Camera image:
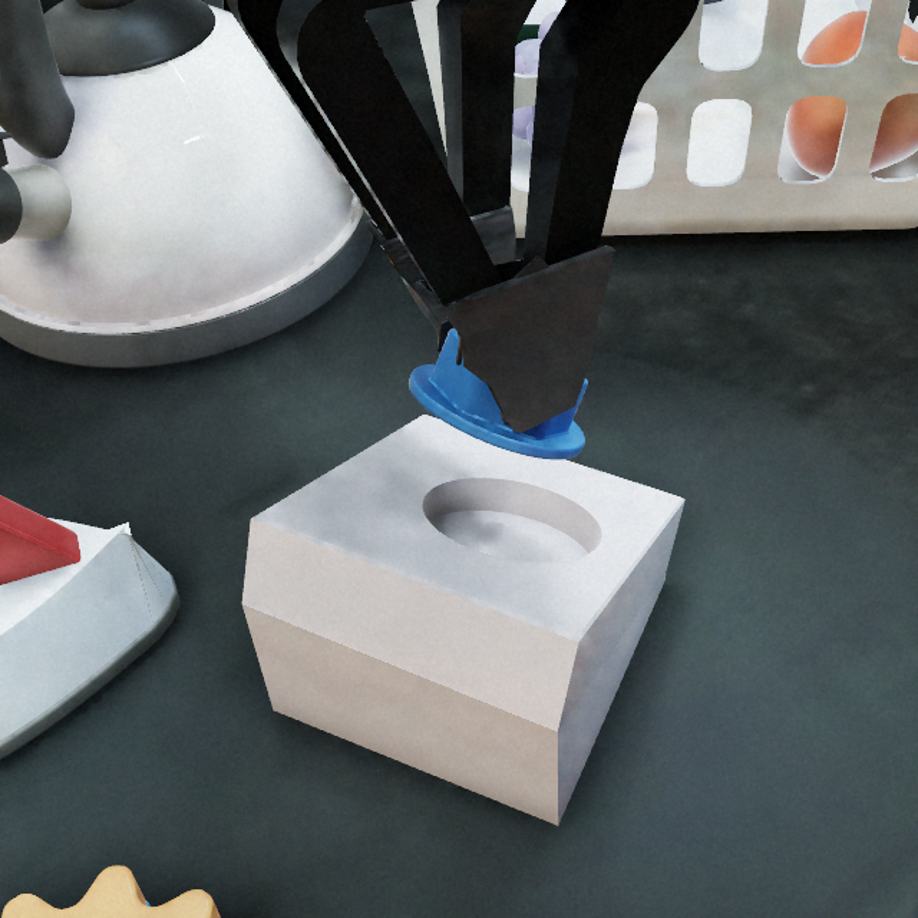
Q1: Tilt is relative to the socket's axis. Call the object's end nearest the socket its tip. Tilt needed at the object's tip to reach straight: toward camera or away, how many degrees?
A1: Away, 3°
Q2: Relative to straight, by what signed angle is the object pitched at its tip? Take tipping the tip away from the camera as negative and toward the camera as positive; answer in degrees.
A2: +3°
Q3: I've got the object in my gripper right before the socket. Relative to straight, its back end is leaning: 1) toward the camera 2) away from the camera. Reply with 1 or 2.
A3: 2
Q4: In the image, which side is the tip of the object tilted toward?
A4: Left
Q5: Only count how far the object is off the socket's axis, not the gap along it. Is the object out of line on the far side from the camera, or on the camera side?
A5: On the camera side, 4 mm.
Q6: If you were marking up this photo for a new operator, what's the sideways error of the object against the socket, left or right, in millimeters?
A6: Left, 7 mm
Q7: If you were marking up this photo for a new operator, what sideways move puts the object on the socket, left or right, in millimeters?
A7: Right, 7 mm
